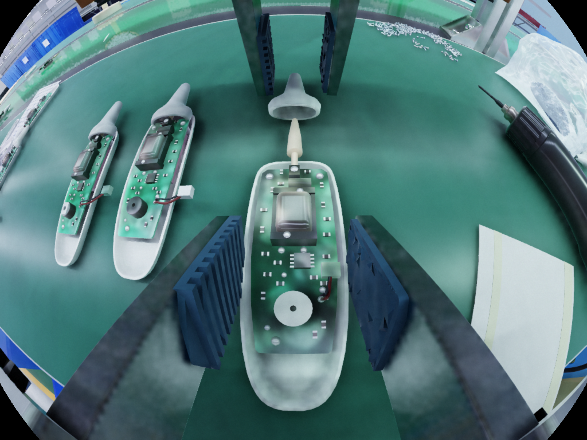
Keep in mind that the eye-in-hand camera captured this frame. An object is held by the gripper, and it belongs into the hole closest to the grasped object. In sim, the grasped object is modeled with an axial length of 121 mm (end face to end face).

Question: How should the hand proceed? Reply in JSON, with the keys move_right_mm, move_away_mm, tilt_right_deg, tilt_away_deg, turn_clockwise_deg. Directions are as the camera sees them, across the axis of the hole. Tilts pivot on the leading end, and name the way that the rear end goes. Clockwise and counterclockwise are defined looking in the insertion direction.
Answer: {"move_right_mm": -0.3, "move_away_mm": -2.3, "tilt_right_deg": 0, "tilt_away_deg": 8, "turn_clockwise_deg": 0}
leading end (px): [294, 120]
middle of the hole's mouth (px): [294, 112]
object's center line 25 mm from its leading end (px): [294, 154]
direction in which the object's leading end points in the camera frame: [0.01, -0.88, 0.48]
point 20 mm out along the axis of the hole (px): [293, 141]
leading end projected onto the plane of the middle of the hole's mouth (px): [294, 115]
